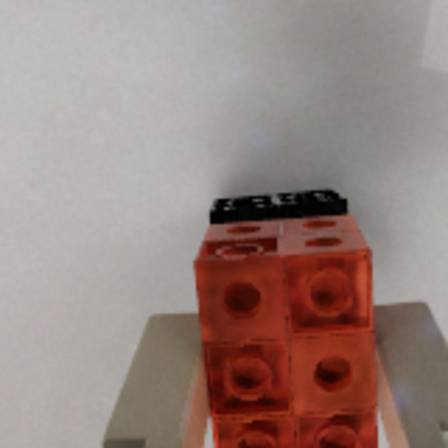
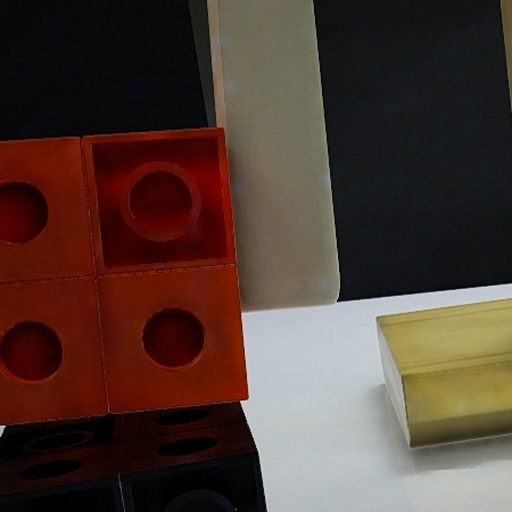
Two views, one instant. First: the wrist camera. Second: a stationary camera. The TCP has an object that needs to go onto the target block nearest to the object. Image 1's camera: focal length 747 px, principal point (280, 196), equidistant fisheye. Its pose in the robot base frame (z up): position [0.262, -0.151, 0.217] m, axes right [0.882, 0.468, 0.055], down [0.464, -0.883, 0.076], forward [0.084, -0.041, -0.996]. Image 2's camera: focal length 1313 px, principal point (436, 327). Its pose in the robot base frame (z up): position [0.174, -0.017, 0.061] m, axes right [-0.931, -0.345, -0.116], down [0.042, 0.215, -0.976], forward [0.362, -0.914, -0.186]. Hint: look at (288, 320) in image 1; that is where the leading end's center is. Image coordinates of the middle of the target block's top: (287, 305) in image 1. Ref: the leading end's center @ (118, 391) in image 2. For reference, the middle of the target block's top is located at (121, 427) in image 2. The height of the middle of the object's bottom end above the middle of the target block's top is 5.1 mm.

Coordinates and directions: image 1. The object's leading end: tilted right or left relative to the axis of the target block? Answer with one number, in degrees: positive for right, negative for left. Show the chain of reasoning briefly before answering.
Leading end at (288, 320)
30 mm back along its center line: (290, 363)
If it were straight, that would be at (297, 351)
The difference has a component of 6.3 px left
At about 4.24 px/mm, that's 6.3 / 4.24 = 1.5 mm
Its rear end leans asin(1.5 / 30) = 3° that way, so its leading end points right
=> 3

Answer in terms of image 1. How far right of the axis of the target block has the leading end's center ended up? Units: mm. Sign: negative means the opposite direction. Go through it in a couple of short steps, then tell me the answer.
Leading end at (288, 320), target block at (287, 305)
Gap along the axis ≈ 5.1 mm
Pushed straight on, it lands at (287, 316)
Its miss has a component of 0.1 px left
Scale that way ≈ 3.56 px/mm
Offset = 0.1 / 3.56 = 0.0 mm
=> 0.0

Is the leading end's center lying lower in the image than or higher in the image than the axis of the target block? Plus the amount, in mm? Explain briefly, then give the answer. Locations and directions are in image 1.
Leading end at (288, 320), target block at (287, 305)
Gap along the axis ≈ 5.1 mm
Pushed straight on, it lands at (287, 316)
Its miss has a component of 11.2 px down in the image
Scale that way ≈ 3.46 px/mm
Offset = 11.2 / 3.46 = 3.2 mm
=> Lower, 3.2 mm

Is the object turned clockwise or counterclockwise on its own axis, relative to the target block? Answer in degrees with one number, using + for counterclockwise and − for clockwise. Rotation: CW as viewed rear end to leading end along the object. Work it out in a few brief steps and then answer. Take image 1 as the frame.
Across its leading end, its midline runs from (218, 325) to (358, 315)
Matched to the target block, that would run from (218, 326) to (358, 314)
So it's rolled about 1° clockwise
=> -1

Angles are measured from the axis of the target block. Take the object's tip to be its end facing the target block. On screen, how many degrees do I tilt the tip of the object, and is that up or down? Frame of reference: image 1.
6°, down

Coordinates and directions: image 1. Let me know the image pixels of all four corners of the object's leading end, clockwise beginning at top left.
(208, 224), (353, 214), (362, 408), (228, 417)

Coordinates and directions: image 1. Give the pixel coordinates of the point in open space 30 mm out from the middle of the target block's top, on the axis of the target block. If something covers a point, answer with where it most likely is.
(295, 332)

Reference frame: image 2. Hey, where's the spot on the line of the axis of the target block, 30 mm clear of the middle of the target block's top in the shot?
(89, 239)

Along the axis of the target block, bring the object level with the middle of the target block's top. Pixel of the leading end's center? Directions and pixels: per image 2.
(123, 422)
